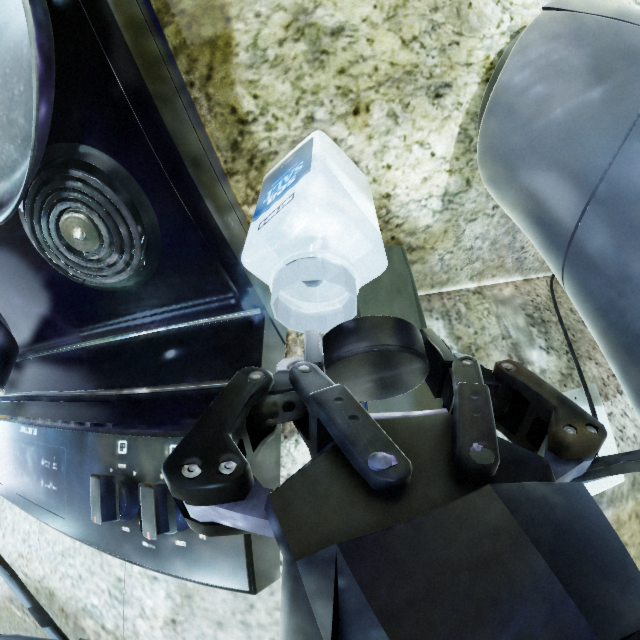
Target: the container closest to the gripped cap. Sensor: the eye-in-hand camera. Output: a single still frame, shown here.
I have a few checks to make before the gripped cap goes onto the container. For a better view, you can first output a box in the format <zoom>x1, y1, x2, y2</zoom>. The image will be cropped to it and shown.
<zoom>230, 180, 500, 450</zoom>
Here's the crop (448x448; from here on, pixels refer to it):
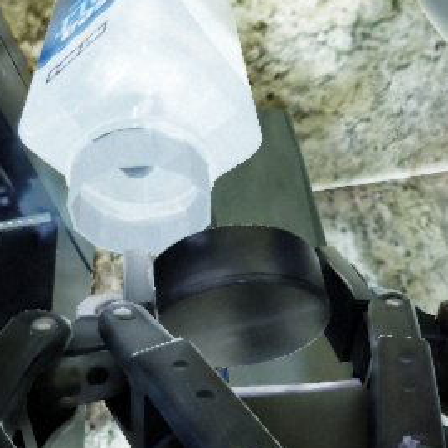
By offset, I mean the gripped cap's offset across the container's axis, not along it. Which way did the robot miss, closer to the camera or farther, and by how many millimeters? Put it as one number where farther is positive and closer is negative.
+3.8 mm
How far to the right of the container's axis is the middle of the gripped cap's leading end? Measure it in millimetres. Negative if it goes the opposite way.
29.4
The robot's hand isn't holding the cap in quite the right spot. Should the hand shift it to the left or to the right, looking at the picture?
It should shift it to the left.
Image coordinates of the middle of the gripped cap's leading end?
[234, 278]
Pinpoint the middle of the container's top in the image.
[140, 214]
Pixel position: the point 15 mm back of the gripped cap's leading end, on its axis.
[239, 320]
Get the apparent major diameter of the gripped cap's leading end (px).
173 px
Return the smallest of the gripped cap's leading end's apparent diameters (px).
95 px
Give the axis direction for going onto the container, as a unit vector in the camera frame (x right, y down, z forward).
[-0.01, -0.78, 0.62]
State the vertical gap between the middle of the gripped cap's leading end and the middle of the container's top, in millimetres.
25.5 mm
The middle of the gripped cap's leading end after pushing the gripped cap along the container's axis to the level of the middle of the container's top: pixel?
[226, 215]
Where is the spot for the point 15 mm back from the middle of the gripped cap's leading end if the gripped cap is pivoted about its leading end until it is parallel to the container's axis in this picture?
[238, 320]
